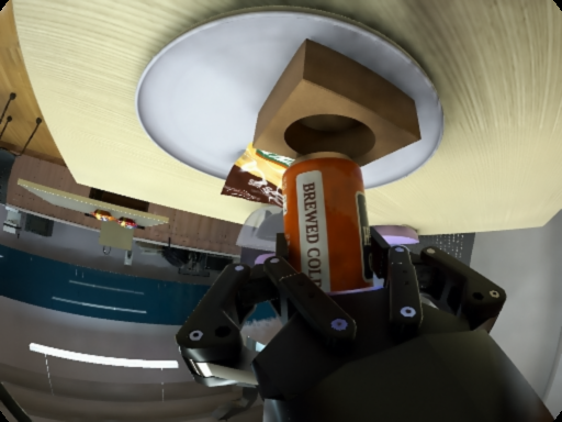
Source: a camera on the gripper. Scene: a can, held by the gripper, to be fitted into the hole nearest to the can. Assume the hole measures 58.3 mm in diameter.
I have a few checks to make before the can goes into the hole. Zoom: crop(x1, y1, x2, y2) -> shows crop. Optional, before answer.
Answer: crop(180, 80, 470, 370)
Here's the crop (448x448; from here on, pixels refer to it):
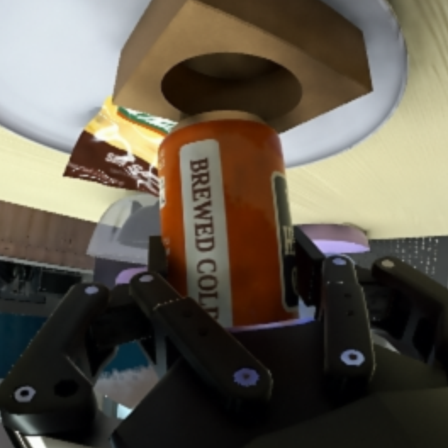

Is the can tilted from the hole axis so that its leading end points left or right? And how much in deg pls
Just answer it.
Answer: 9.0° left

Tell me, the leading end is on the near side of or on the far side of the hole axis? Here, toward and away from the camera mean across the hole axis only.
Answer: Far side
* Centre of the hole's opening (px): (231, 94)
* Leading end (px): (217, 131)
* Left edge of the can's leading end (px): (168, 136)
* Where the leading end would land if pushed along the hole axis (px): (218, 120)
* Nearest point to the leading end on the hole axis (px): (231, 106)
